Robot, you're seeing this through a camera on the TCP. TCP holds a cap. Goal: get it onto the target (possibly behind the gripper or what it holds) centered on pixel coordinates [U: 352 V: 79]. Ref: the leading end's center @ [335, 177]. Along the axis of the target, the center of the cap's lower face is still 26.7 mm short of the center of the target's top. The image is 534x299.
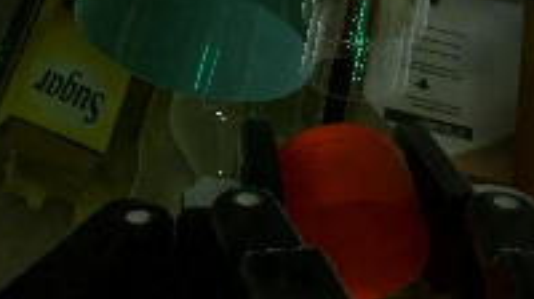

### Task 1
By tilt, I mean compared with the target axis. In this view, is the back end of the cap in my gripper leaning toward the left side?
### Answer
No
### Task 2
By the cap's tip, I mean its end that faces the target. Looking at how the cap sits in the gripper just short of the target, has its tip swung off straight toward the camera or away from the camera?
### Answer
Its tip has swung 28° away from the camera.
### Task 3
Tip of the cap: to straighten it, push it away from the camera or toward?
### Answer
Toward
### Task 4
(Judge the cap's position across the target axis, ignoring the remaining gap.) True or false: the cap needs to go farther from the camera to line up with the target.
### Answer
True
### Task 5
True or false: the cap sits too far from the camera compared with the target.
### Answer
False
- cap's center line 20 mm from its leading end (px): [350, 246]
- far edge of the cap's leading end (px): [336, 226]
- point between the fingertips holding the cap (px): [328, 160]
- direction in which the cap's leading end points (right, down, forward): [-0.01, -0.54, 0.84]
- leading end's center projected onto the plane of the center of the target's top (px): [353, 73]
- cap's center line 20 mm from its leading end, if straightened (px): [320, 265]
